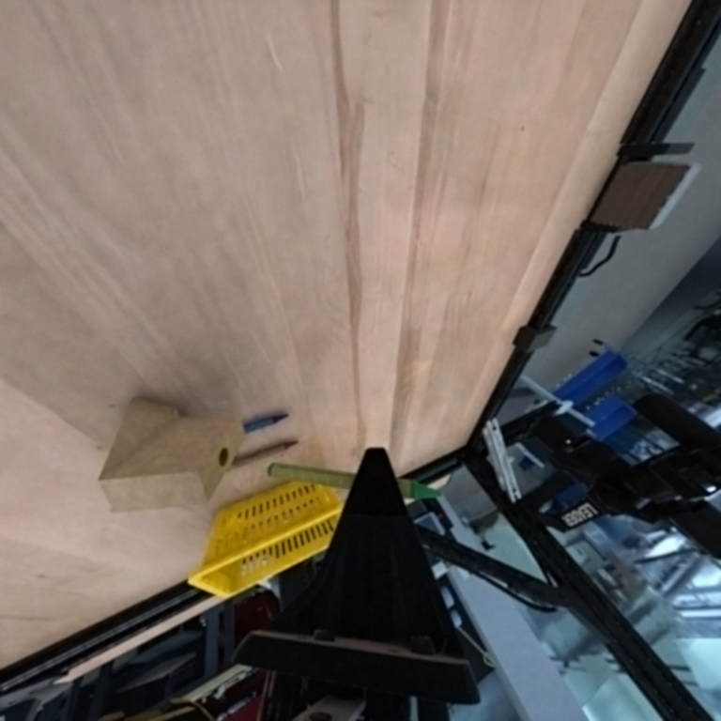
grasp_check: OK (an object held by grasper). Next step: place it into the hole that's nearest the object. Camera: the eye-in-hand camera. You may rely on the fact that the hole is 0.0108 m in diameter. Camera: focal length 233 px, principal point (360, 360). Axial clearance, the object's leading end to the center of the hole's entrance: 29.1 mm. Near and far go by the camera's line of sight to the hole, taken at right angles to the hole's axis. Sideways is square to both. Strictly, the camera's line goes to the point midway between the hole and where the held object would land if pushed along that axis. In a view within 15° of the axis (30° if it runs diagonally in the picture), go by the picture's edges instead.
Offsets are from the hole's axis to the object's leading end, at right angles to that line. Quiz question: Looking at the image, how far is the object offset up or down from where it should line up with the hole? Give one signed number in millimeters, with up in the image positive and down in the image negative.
-9.3 mm
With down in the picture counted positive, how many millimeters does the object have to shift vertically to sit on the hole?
-9.3 mm
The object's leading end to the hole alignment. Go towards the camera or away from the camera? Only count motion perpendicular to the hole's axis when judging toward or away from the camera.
away
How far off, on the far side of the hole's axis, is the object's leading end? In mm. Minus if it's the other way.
-4.1
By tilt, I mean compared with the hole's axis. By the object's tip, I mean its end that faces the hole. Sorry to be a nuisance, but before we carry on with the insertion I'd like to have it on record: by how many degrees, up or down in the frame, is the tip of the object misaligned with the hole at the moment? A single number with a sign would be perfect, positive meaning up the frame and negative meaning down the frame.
+10°
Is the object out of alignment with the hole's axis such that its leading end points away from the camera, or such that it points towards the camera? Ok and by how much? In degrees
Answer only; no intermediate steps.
away, 19°
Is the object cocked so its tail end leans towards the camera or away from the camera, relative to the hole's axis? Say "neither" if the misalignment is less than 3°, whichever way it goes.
towards
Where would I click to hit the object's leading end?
(271, 469)
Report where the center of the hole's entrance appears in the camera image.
(223, 456)
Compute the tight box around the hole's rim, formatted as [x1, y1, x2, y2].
[218, 447, 228, 466]
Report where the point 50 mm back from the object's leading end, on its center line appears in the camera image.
(354, 481)
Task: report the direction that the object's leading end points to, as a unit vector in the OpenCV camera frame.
[-0.96, 0.02, 0.29]
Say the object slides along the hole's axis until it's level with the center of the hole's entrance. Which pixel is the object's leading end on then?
(218, 474)
